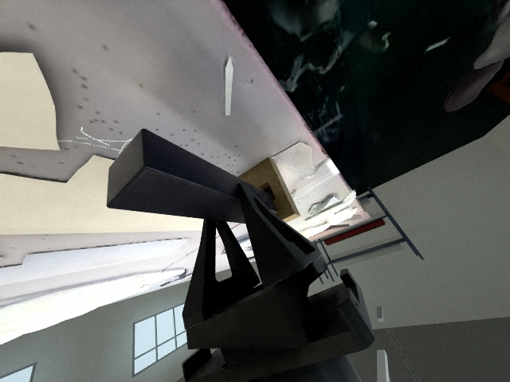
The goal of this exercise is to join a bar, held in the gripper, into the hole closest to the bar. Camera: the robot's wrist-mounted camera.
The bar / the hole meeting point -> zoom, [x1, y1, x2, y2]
[180, 150, 310, 280]
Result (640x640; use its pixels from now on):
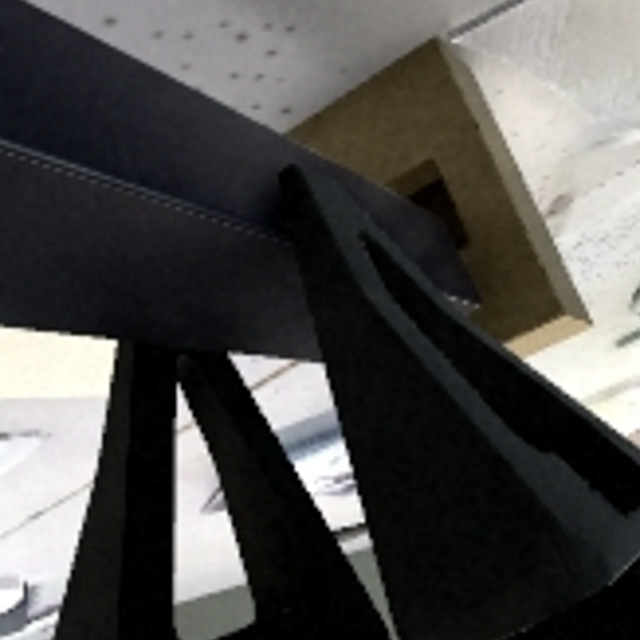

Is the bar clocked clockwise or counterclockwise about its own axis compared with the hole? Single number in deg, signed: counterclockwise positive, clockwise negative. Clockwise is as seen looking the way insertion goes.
4

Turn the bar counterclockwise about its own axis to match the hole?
no

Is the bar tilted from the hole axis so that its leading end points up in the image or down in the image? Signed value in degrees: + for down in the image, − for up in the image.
0

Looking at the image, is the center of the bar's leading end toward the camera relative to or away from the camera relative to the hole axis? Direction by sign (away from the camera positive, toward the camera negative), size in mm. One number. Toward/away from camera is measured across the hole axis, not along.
-13

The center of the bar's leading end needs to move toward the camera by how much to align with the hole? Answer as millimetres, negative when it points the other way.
-13

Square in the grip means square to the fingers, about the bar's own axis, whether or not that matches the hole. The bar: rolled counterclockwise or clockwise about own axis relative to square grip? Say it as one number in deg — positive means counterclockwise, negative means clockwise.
-2
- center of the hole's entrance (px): [396, 229]
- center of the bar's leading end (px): [407, 292]
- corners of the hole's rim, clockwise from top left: [330, 216], [433, 155], [471, 244], [359, 303]
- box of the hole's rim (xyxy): [330, 155, 471, 303]
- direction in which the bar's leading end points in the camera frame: [0.50, 0.24, 0.83]
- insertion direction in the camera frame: [0.50, 0.24, 0.83]
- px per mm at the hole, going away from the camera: 3.2
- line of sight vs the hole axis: 31°
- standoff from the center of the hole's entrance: 6 mm
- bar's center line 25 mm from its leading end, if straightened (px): [356, 277]
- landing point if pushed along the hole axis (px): [418, 296]
